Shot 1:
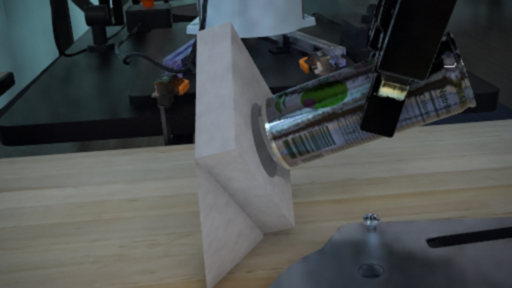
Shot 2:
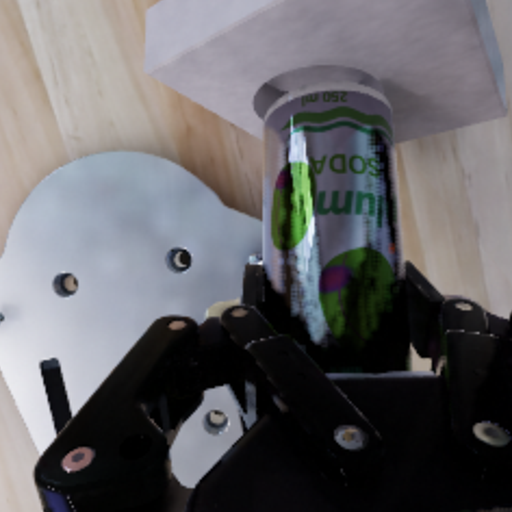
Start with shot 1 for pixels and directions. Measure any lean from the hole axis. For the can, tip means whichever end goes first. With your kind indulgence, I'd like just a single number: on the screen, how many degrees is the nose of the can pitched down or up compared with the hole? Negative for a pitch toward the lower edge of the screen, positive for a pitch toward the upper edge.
-5°

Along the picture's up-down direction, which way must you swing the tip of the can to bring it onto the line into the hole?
Upward

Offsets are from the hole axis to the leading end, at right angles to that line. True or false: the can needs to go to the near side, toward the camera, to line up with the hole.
True

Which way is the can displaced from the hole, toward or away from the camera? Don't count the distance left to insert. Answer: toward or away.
away

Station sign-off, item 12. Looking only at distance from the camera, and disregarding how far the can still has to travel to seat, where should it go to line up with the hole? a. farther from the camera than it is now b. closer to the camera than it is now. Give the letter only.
b

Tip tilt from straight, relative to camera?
2° away from the camera.

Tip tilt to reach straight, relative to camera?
2° toward the camera.

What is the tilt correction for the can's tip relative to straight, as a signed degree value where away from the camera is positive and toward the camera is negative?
-2°

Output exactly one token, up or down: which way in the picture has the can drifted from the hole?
up
